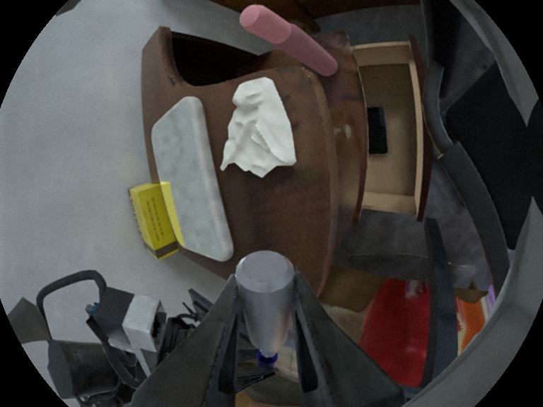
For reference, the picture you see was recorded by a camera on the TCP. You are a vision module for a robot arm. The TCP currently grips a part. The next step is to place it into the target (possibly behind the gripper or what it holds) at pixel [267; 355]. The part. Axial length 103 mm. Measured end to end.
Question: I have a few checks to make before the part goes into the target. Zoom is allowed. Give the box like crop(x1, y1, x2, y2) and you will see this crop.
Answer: crop(220, 300, 320, 400)
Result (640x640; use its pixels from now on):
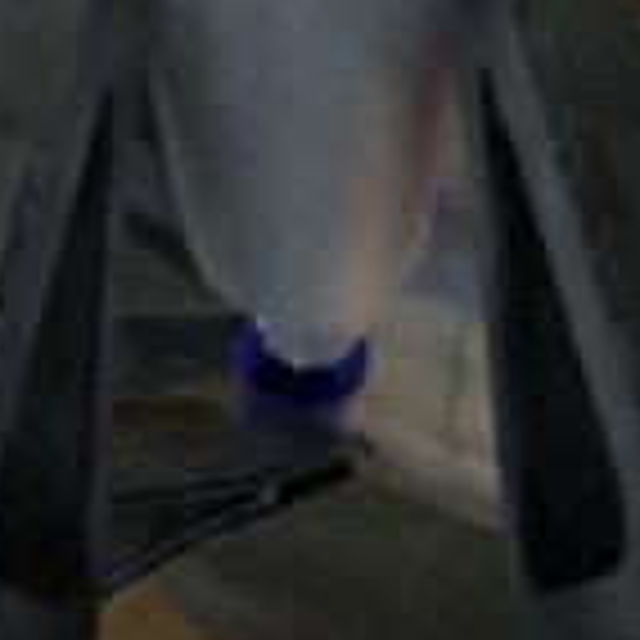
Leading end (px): (310, 321)
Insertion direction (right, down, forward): [-0.09, 0.92, 0.38]
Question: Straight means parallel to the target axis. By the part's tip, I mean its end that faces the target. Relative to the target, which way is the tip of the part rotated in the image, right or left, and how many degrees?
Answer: Right, 5 degrees
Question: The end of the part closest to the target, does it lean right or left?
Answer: It leans right.
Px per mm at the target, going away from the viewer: 6.3
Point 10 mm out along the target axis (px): (308, 325)
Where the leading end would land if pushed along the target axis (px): (304, 351)
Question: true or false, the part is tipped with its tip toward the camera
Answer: false
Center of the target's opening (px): (302, 354)
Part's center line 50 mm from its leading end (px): (299, 148)
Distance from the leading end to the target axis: 0.6 mm
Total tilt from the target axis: 7°
